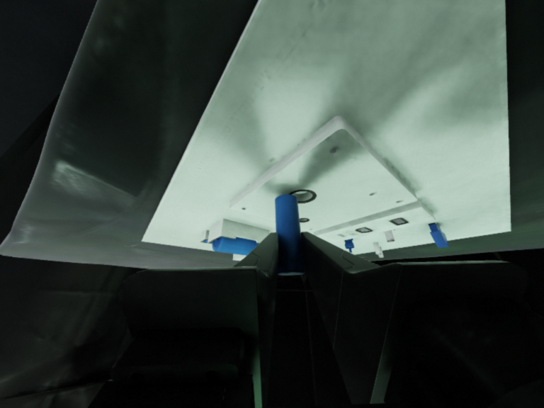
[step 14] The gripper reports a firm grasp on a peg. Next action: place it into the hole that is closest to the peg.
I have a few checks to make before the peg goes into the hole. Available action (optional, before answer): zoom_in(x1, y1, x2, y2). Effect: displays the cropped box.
zoom_in(220, 150, 380, 310)
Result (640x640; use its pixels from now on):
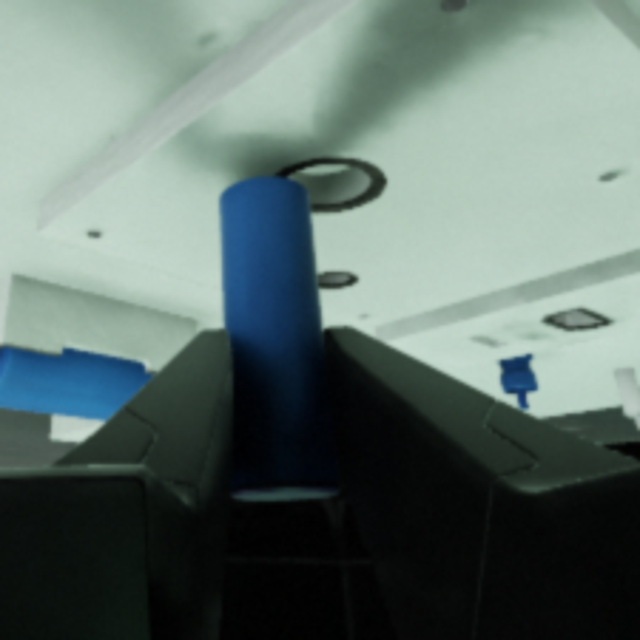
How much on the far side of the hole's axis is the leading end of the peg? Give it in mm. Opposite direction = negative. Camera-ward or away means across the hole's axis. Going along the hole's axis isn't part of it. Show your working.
Leading end at [263, 196], hole at [325, 187]
Gap along the axis ≈ 6.1 mm
Pushed straight in, it lands at [262, 167]
Its miss has a component of 24.7 px towards the camera
Scale that way ≈ 2.65 px/mm
Offset = 24.7 / 2.65 = 9.3 mm
Answer: -9.3
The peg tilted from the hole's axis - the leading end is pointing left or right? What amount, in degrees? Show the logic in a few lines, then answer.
Leading end at [263, 196]
30 mm back along its center line: [275, 364]
If it were straight, that would be at [270, 364]
The difference has a component of 5.1 px right
At about 6.37 px/mm, that's 5.1 / 6.37 = 0.8 mm
Its tail end leans asin(0.8 / 30) = 2° that way, so its leading end points left
Answer: left, 2°
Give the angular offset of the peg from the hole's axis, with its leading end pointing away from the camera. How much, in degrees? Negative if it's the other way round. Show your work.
If it were straight, the peg would be seen about 62° from end-on
It's seen about 62° from end-on
Its tail end leans 62 - 62 = 0°
Answer: 0
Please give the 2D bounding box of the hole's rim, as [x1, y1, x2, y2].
[280, 164, 371, 208]
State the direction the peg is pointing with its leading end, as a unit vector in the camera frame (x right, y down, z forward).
[-0.02, -0.89, 0.45]
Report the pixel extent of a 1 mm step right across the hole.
5.3
